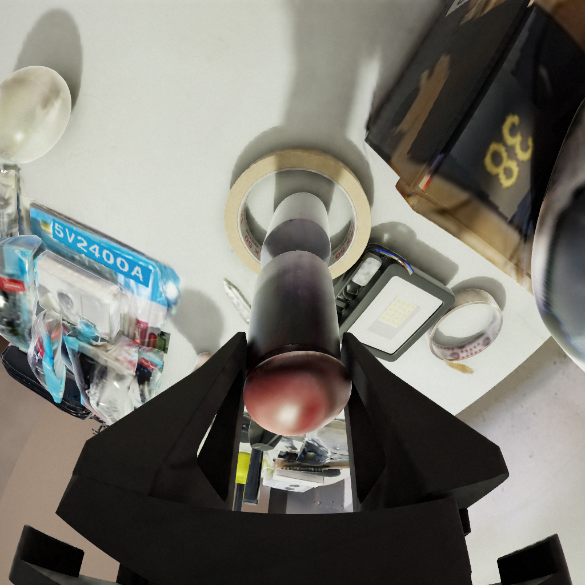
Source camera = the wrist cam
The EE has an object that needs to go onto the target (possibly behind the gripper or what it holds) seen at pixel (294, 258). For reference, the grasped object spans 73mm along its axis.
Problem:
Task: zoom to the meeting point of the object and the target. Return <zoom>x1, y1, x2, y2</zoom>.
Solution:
<zoom>180, 120, 480, 420</zoom>
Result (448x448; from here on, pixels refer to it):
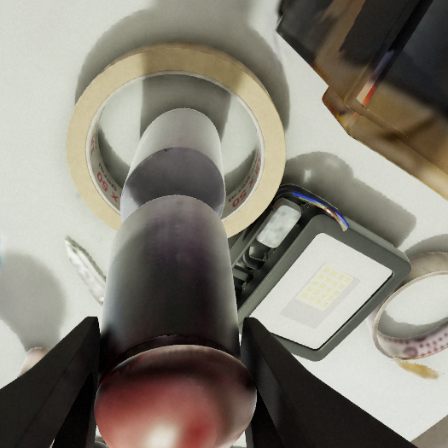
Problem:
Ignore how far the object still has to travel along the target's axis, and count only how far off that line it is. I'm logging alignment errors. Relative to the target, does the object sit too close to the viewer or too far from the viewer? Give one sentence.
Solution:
It sits too far from the viewer.
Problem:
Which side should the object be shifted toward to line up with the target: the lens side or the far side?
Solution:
the lens side
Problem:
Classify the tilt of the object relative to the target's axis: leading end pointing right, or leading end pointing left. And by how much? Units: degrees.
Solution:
left, 4°
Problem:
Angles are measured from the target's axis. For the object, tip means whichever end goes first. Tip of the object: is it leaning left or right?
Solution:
Left.
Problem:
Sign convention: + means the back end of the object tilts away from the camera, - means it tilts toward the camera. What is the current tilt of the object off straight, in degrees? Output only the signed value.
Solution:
-4
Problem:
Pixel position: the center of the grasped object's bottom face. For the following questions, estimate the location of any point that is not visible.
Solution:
(167, 259)
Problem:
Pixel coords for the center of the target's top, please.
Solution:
(171, 206)
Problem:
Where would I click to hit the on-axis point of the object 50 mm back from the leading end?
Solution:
(167, 369)
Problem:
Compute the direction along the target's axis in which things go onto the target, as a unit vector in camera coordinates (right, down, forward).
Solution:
[0.07, -0.60, 0.79]
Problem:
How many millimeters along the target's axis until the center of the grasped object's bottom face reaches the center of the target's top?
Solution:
24 mm
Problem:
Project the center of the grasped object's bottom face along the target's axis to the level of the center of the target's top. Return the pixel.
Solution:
(172, 221)
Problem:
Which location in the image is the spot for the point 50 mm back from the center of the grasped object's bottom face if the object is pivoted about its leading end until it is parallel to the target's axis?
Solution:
(153, 376)
